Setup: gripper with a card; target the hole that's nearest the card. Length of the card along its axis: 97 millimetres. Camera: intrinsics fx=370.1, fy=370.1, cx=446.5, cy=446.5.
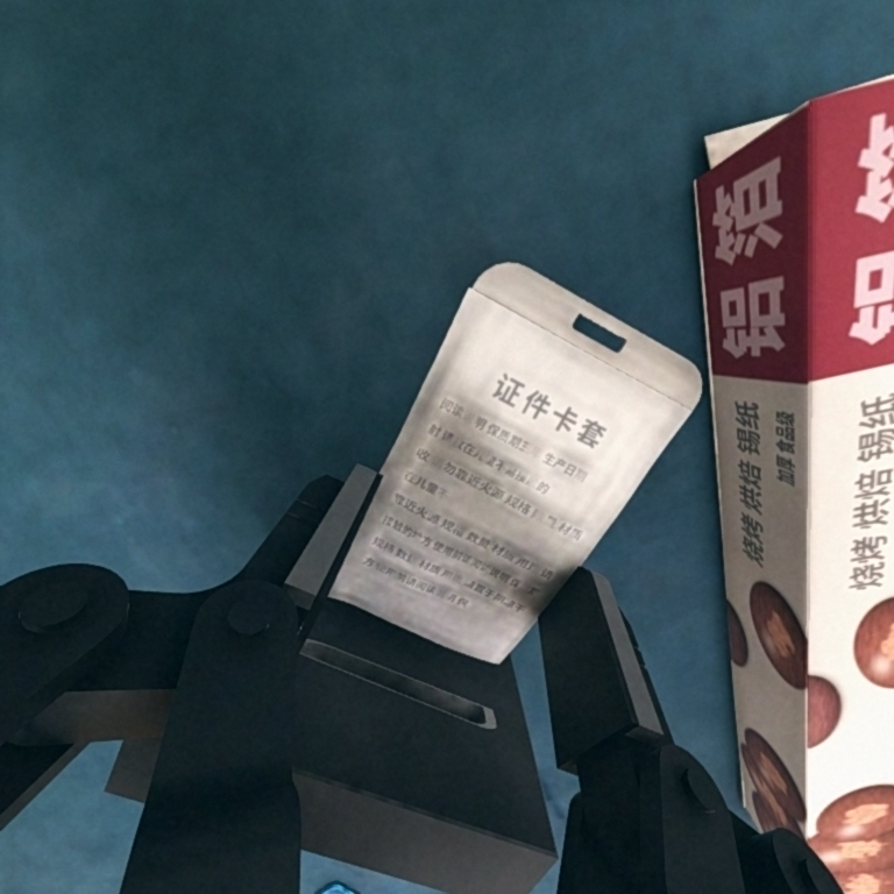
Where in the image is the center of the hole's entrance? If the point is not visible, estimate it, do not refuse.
(392, 681)
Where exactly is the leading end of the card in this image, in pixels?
(414, 631)
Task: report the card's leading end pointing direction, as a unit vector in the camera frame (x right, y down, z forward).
[-0.44, 0.84, 0.31]
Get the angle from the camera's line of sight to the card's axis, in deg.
47 degrees
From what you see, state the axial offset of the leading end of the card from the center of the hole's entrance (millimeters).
12.8 mm
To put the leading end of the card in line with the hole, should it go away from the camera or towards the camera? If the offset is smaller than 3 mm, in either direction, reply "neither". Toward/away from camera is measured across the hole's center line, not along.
towards
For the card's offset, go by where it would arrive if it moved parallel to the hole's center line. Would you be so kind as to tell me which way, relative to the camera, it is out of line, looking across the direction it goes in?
Away from the camera
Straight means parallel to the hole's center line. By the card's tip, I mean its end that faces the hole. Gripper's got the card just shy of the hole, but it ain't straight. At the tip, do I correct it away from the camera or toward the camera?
Toward
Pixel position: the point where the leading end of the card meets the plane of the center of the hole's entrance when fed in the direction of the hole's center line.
(395, 663)
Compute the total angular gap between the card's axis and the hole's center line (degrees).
5 degrees
